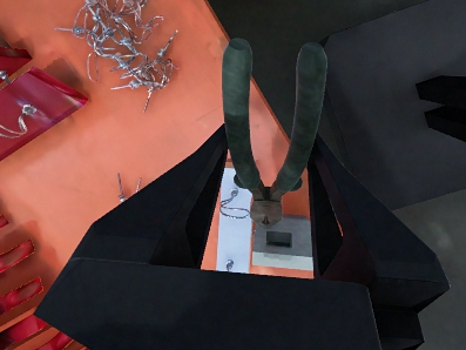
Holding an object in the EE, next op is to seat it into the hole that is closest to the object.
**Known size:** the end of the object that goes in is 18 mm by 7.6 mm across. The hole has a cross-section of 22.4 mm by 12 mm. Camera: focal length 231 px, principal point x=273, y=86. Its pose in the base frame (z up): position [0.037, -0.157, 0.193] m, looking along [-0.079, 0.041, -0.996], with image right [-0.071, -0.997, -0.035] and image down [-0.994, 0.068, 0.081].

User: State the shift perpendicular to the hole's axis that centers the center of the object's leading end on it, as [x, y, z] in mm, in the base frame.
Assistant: [-2.6, -12.2, 1.7]

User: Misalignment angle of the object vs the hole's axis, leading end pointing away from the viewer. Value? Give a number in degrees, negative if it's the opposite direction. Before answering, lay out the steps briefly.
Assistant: If it were straight, the object would be seen about 31° from end-on
It's seen about 20° from end-on
Its rear end leans 31 - 20 = 11° toward the viewer, so its leading end points away from the viewer
Answer: +11

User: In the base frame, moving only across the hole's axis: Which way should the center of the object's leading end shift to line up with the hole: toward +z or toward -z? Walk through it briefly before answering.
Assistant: Move to the right ≈ 12.5 mm, along [-0.16, -0.99, 0.03]
Move away from the viewer ≈ -1.5 mm, along [0.39, -0.09, -0.92]
z: 12.5 × 0.03 + -1.5 × -0.92 = 1.8 mm
Answer: +z

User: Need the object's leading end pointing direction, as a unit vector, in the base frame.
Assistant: [-0.82, 0.12, -0.56]

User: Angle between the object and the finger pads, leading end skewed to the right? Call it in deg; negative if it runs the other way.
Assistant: +3

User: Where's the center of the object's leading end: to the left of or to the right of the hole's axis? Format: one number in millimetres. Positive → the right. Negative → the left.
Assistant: -12.5

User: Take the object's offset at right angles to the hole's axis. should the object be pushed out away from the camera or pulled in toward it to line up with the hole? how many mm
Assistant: pulled in toward the camera, 1.5 mm

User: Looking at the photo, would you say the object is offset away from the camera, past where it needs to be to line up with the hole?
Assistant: Yes

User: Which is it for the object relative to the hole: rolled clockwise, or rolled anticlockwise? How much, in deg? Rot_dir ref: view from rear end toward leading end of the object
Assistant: 2 degrees anticlockwise

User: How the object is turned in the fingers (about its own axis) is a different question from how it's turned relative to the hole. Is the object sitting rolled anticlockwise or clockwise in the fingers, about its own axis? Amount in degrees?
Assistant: 1 degree anticlockwise

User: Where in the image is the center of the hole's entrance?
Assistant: x=279, y=239

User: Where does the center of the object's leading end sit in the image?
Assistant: x=265, y=225

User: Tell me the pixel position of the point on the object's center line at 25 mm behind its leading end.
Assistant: x=266, y=212

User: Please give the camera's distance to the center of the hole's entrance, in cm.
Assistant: 23.9 cm

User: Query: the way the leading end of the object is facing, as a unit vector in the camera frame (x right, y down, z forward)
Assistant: [-0.05, 0.78, 0.62]

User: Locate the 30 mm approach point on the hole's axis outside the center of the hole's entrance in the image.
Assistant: x=281, y=217

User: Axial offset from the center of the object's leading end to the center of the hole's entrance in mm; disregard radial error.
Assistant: 13.9 mm

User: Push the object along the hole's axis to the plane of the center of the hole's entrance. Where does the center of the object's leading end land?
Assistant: x=264, y=235
